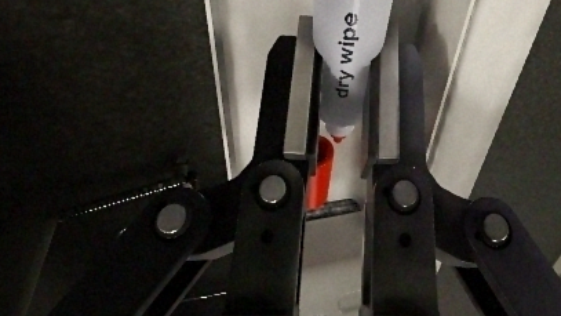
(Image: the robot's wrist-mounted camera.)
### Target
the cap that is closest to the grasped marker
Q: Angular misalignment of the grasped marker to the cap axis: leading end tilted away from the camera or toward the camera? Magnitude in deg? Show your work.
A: Leading end at [337, 142]
50 mm back along its center line: [346, 53]
If it were straight, that would be at [346, 27]
The difference has a component of 21.9 px toward the camera
At about 2.05 px/mm, that's 21.9 / 2.05 = 10.7 mm
Its rear end leans asin(10.7 / 50) = 12° that way, so its leading end points away from the camera
So: away, 12°
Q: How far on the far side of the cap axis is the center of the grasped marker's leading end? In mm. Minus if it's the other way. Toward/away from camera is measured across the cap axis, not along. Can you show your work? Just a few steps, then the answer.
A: Leading end at [337, 142], cap at [312, 150]
Gap along the axis ≈ 7.1 mm
Pushed straight in, it lands at [336, 154]
Its miss has a component of 4.4 px toward the camera
Scale that way ≈ 2.16 px/mm
Offset = 4.4 / 2.16 = 2.0 mm
So: -2.0
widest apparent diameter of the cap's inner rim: 31 px
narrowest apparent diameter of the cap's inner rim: 25 px
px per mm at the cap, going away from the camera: 2.1
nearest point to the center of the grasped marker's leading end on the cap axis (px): [313, 137]
